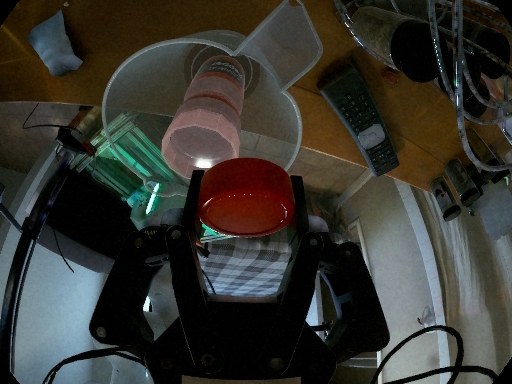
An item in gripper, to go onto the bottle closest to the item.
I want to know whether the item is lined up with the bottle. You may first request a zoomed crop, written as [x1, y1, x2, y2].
[120, 0, 410, 290]
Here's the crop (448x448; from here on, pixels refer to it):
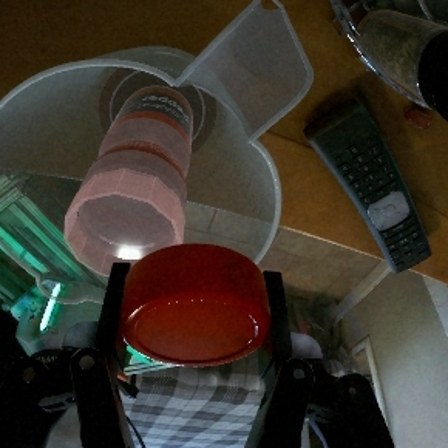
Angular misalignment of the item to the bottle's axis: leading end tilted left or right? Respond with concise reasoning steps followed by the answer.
Leading end at (194, 293)
10 mm back along its center line: (194, 314)
If it were straight, that would be at (193, 314)
The difference has a component of 0.7 px right
At about 2.69 px/mm, that's 0.7 / 2.69 = 0.3 mm
Its rear end leans asin(0.3 / 10) = 2° that way, so its leading end points left
Answer: Left
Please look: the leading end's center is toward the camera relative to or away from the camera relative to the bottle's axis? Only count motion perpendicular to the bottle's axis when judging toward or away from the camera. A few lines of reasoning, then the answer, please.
Leading end at (194, 293), bottle at (121, 242)
Gap along the axis ≈ 14.2 mm
Pushed straight on, it lands at (195, 266)
Its miss has a component of 13.5 px away from the camera
Scale that way ≈ 1.73 px/mm
Offset = 13.5 / 1.73 = 7.8 mm
Answer: Away
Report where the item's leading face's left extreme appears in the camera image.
(123, 285)
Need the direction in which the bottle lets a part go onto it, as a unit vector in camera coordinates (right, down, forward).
[0.00, -0.80, 0.60]
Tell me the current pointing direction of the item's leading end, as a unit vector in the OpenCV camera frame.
[-0.03, -0.80, 0.61]
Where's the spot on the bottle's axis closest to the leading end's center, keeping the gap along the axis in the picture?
(114, 269)
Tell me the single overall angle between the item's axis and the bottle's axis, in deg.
2
